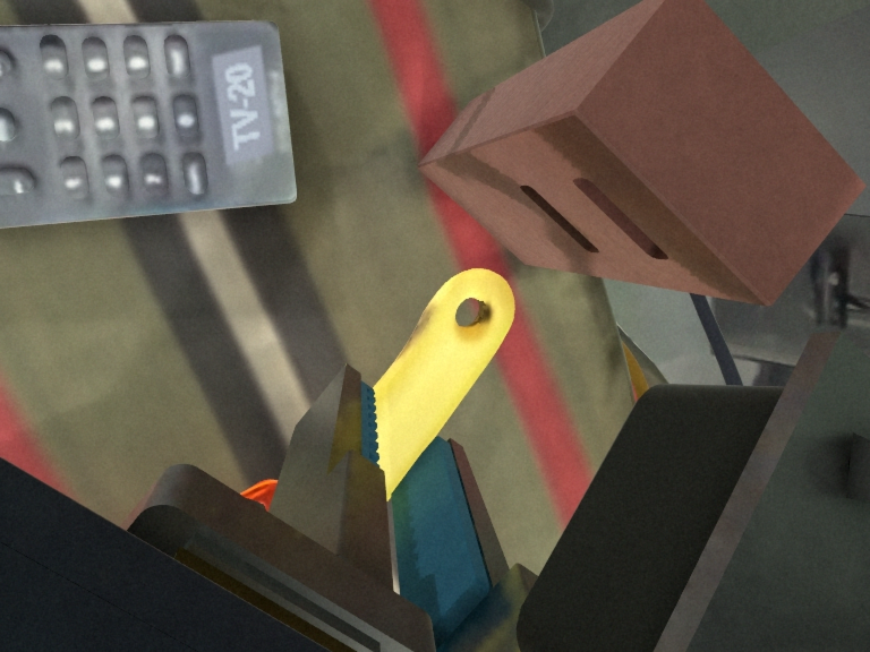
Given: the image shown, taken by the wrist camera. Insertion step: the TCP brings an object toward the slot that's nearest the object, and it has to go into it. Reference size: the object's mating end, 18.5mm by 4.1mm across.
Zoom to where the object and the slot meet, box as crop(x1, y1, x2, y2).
crop(370, 140, 800, 570)
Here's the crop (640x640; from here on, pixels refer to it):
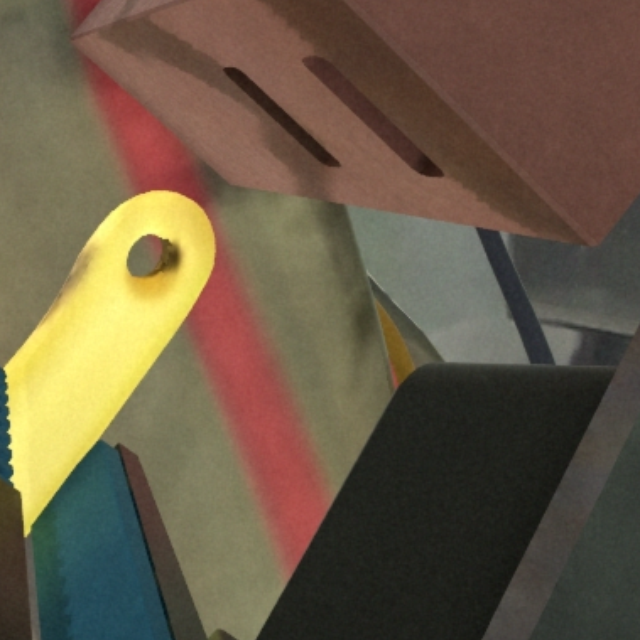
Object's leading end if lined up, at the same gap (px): (205, 213)

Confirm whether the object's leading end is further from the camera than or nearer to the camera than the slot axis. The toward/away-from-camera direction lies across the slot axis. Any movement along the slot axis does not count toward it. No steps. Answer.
Nearer

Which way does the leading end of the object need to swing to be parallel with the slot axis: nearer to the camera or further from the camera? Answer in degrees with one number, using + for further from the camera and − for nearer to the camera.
0.5
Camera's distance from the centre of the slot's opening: 15.2 cm
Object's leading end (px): (193, 201)
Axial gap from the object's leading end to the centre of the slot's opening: 17.1 mm
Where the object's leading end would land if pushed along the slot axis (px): (271, 105)
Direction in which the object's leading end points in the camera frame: [0.57, -0.82, 0.03]
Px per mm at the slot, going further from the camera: 1.9

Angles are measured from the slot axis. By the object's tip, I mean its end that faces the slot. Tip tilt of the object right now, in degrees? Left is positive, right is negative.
+3.9°

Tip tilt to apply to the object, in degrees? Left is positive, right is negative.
-3.9°

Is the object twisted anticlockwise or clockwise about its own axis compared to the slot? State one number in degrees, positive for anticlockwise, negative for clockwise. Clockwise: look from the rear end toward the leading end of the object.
-15.7

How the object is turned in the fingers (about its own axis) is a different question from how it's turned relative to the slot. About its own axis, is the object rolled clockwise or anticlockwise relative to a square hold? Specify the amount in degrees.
16.5° clockwise
